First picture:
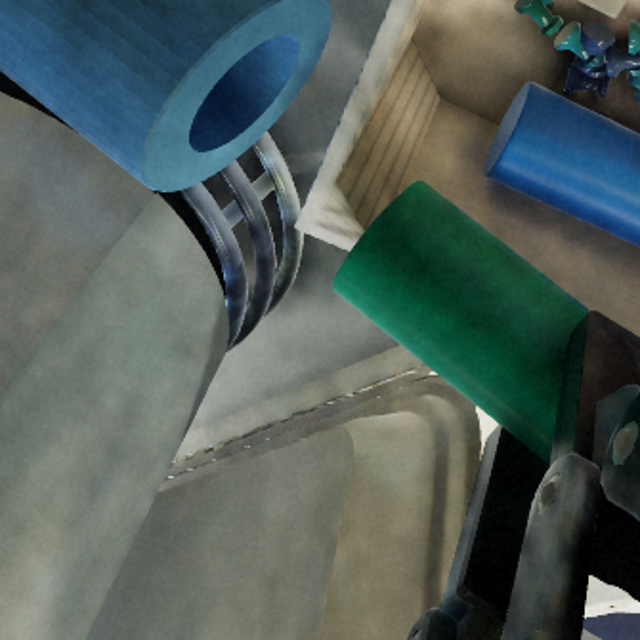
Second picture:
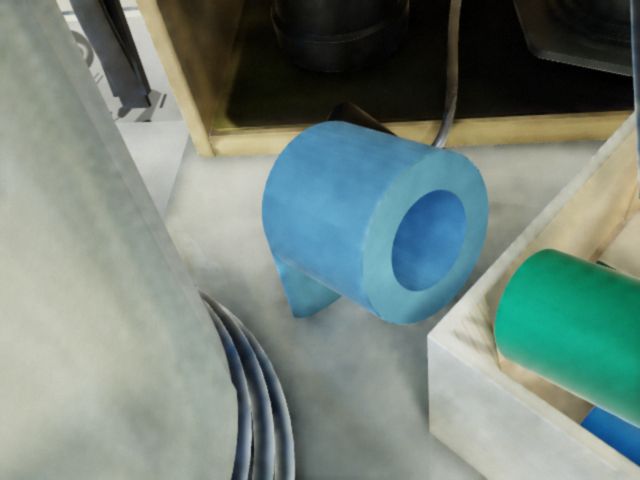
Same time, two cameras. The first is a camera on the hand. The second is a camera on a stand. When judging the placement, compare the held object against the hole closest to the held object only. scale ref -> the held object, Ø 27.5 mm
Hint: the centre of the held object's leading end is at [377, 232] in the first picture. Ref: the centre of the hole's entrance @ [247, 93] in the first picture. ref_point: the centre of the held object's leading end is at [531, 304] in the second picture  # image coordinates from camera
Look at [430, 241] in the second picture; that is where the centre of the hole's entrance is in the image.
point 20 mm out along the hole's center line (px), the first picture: [324, 152]
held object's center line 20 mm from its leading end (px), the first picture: [455, 294]
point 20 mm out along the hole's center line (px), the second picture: [488, 265]
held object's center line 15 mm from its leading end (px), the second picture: [591, 330]
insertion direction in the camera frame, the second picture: [-0.61, -0.31, 0.73]
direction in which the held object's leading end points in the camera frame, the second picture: [-0.61, -0.29, 0.73]
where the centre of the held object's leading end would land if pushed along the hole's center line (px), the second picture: [412, 251]
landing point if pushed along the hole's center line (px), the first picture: [232, 119]
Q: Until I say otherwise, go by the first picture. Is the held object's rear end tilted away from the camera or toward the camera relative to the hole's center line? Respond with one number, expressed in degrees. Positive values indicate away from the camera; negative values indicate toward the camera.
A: -1.0
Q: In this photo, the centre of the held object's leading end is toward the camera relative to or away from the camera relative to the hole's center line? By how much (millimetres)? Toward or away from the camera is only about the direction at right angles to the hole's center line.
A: away, 3.6 mm
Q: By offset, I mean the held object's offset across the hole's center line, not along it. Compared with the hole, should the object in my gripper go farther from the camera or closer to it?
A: It should go closer to the camera.
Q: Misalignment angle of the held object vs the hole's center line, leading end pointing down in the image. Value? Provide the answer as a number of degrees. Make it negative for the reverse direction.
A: -0.4
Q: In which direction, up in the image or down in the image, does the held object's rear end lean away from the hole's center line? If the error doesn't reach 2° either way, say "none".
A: none
